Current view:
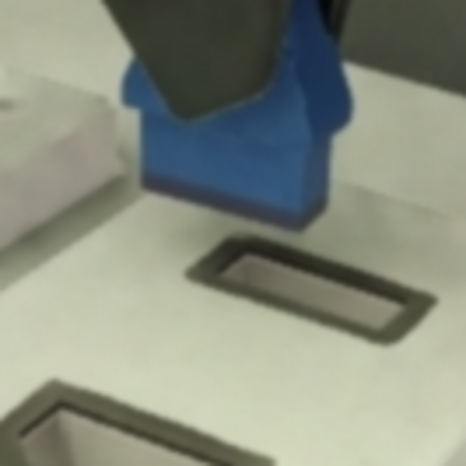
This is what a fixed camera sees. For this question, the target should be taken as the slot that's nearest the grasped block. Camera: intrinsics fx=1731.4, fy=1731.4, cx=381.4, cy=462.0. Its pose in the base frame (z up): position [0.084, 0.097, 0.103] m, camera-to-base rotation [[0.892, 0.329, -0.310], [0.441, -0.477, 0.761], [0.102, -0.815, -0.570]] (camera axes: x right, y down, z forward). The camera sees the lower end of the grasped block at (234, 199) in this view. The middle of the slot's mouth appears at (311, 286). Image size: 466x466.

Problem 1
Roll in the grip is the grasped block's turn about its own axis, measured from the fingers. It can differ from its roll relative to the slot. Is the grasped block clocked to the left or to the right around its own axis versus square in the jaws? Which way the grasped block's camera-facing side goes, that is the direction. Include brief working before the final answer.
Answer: Across its lower end, its midline runs from (156, 177) to (314, 221)
Square in the fingers, that would run from (162, 174) to (308, 225)
So it's rolled about 7° to the right
So: right

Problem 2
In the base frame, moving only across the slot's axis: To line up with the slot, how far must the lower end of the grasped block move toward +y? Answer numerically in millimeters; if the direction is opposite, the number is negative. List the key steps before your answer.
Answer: Move to the right ≈ 8.7 mm, along [0.89, 0.46, 0.00]
Move further from the camera ≈ -5.5 mm, along [-0.46, 0.89, 0.00]
y: 8.7 × 0.46 + -5.5 × 0.89 = -0.9 mm
So: -0.9

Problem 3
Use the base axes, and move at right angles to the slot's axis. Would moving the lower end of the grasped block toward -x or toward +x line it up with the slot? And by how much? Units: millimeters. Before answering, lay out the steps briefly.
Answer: Move to the right ≈ 8.7 mm, along [0.89, 0.46, 0.00]
Move further from the camera ≈ -5.5 mm, along [-0.46, 0.89, 0.00]
x: 8.7 × 0.89 + -5.5 × -0.46 = 10.3 mm
So: +x, 10.3 mm

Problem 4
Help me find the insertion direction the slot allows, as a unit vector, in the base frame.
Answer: [0.00, 0.00, -1.00]

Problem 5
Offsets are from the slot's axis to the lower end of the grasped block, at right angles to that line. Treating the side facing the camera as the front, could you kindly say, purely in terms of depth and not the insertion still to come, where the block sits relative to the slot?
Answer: Behind it

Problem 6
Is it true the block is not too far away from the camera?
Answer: No

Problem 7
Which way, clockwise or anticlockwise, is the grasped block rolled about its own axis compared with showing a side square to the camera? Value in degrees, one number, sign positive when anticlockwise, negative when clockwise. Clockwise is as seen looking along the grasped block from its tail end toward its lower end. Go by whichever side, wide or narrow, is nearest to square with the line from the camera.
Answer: -27

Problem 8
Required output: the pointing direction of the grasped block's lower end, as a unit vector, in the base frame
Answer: [0.02, 0.01, -1.00]
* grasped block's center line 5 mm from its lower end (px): (235, 154)
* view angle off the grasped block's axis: 64°
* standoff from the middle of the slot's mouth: 6.5 mm
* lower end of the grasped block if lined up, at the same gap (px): (316, 230)
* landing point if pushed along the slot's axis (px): (230, 254)
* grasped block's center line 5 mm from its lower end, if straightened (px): (236, 154)
